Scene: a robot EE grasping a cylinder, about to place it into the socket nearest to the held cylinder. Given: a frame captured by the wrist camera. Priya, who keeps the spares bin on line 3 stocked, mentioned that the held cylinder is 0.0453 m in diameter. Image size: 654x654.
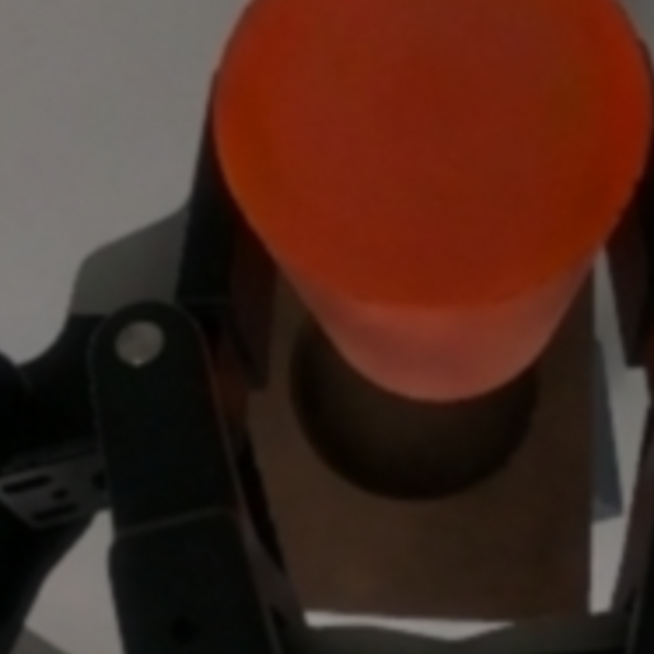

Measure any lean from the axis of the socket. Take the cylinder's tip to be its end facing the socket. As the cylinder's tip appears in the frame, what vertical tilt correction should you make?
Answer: Tip tilted up

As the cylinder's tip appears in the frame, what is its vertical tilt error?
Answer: Tip tilted down

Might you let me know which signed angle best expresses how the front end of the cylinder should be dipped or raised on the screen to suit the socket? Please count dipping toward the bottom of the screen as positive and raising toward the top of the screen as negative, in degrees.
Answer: -3°

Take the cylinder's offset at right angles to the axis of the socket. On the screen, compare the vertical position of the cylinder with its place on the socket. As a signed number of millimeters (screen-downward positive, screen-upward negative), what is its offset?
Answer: -17.7 mm

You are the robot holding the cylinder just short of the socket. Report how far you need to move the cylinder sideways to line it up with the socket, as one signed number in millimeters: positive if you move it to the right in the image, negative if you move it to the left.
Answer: -5.0 mm

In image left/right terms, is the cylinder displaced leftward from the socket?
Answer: No
